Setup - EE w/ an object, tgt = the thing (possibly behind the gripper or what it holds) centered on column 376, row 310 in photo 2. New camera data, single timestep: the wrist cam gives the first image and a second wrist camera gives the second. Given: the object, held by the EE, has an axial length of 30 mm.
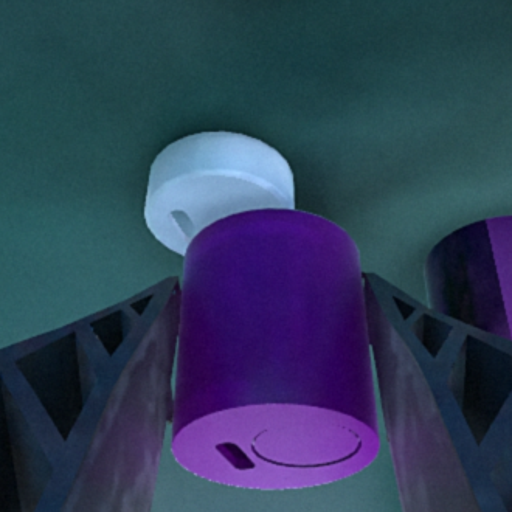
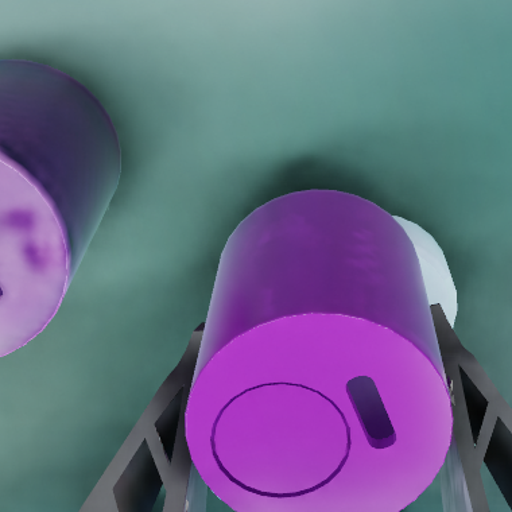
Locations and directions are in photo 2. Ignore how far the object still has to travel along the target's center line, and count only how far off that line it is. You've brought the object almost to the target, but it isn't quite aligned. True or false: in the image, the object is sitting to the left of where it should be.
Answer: True
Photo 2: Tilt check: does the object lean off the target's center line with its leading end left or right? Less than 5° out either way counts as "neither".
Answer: neither
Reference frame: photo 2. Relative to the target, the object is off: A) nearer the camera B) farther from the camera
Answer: A
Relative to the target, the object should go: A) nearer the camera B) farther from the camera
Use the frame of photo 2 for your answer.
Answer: B
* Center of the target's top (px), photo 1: (219, 220)
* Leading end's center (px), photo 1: (271, 262)
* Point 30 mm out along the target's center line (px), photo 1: (206, 404)
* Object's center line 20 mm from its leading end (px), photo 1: (274, 380)
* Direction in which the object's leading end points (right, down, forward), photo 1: [0.00, -0.74, 0.67]
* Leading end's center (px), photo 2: (319, 281)
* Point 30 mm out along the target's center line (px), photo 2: (401, 460)
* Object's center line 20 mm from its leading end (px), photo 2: (319, 370)
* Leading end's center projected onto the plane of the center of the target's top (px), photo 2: (318, 270)
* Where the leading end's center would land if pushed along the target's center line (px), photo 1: (272, 247)
